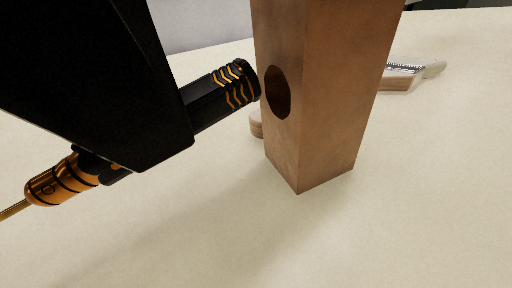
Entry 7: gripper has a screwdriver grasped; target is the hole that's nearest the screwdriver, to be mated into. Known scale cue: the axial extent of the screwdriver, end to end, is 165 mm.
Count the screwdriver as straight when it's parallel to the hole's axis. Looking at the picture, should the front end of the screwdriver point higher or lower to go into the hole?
lower
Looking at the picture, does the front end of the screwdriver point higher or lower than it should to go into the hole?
higher
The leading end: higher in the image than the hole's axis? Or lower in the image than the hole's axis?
Higher
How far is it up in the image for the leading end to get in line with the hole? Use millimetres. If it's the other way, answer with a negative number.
-8.8
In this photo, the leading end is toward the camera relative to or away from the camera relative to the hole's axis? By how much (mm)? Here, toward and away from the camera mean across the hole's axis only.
4.6 mm away
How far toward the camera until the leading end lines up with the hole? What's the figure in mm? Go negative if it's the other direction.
4.6
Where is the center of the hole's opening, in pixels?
[276, 93]
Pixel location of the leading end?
[249, 79]
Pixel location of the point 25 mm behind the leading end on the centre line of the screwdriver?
[199, 106]
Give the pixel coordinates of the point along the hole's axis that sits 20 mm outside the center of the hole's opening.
[233, 105]
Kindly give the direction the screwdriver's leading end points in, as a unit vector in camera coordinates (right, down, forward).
[0.81, -0.54, 0.23]
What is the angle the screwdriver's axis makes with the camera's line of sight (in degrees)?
68
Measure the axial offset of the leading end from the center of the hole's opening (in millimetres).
8.7
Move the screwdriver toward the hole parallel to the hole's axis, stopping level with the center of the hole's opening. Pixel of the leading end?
[267, 74]
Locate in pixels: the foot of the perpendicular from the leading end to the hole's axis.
[258, 98]
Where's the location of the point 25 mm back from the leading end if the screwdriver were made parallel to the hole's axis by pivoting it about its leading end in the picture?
[192, 93]
